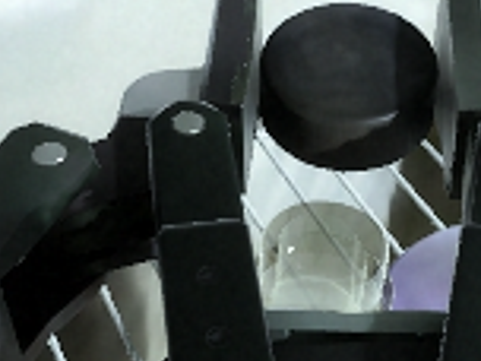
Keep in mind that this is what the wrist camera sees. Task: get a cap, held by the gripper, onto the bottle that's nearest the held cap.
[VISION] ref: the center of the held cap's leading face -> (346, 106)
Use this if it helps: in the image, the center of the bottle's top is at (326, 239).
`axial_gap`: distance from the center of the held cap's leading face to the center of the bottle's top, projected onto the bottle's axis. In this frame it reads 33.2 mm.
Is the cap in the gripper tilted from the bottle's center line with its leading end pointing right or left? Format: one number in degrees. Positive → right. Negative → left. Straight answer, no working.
4

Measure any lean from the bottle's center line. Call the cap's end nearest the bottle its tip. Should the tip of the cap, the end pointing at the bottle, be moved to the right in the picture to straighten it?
No

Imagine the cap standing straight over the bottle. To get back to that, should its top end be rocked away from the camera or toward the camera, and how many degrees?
Away from the camera, 10 degrees.
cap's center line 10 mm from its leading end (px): (349, 64)
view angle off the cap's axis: 44°
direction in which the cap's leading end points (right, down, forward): [-0.04, 0.69, 0.72]
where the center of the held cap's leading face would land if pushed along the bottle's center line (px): (326, 246)
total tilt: 11°
